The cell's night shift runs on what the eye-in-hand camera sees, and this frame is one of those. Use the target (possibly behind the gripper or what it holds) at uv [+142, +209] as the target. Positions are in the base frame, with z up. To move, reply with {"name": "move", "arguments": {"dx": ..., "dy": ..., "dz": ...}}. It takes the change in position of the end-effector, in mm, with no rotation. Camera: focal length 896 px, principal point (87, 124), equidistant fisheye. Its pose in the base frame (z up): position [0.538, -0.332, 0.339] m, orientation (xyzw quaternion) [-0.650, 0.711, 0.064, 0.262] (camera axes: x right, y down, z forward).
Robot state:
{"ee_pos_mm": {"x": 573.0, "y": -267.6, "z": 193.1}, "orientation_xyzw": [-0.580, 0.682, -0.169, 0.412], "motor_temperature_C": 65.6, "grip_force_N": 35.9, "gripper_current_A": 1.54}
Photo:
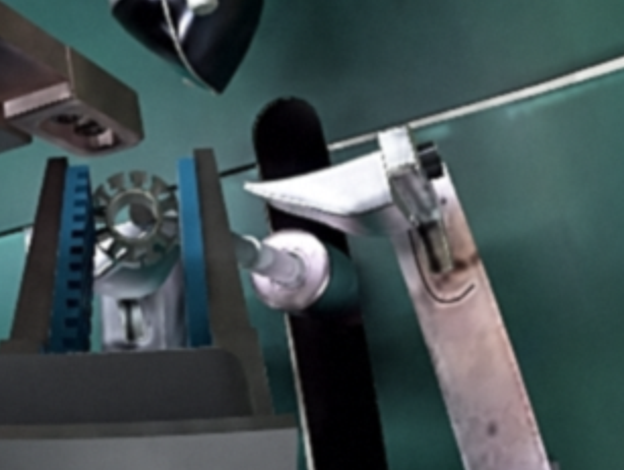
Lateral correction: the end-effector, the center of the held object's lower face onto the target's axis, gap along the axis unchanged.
{"name": "move", "arguments": {"dx": 3.8, "dy": 0.7, "dz": 0.0}}
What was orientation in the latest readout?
[-0.580, 0.682, -0.169, 0.412]
